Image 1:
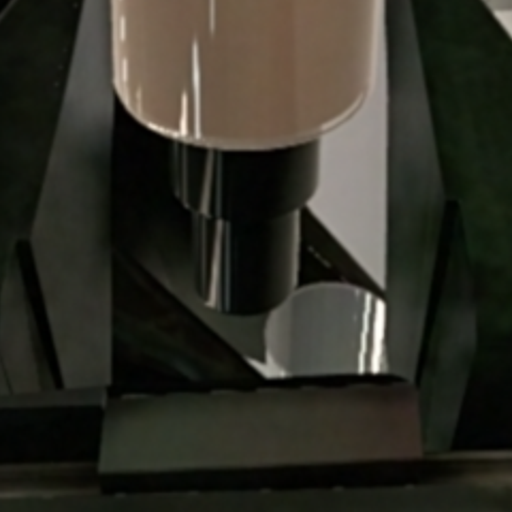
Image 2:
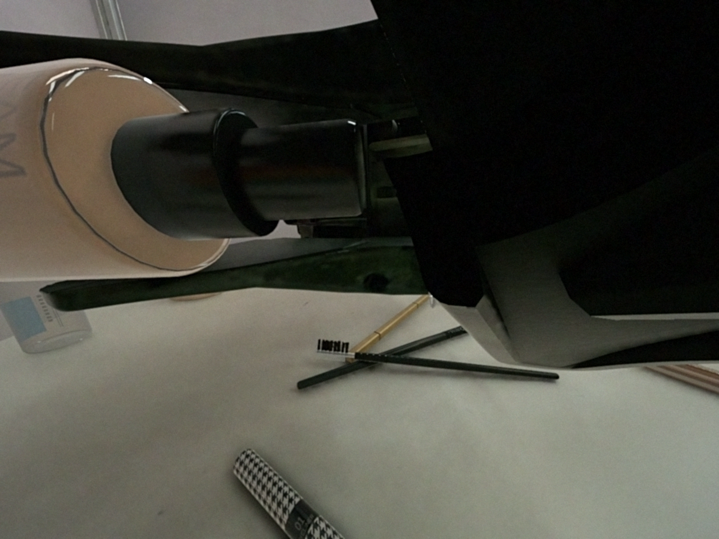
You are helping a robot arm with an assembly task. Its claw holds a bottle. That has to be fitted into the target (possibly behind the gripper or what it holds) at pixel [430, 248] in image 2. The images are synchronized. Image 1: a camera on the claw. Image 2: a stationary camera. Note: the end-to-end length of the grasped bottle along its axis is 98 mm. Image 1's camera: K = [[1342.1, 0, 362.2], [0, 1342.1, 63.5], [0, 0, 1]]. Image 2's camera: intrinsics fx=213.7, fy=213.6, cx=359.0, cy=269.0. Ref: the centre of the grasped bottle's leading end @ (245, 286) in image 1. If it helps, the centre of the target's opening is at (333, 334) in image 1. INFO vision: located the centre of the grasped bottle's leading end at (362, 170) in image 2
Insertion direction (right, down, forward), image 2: [0.97, 0.00, -0.26]
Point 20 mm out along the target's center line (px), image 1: (342, 251)
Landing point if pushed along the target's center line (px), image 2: (432, 162)
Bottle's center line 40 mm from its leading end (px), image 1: (245, 68)
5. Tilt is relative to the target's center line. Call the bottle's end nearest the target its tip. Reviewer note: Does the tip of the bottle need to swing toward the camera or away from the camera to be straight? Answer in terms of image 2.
The tip needs to swing 9° toward the camera.
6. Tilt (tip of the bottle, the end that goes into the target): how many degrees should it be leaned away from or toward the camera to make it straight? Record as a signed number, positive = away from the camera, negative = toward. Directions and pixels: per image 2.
-9°
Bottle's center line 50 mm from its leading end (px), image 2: (124, 189)
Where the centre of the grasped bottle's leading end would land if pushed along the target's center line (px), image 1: (243, 337)
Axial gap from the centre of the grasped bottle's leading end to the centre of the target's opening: 12.5 mm
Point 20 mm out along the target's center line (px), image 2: (332, 250)
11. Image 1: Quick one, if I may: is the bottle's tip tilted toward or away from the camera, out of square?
Toward
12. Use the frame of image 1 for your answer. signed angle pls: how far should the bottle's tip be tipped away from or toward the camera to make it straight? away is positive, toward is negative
+9°
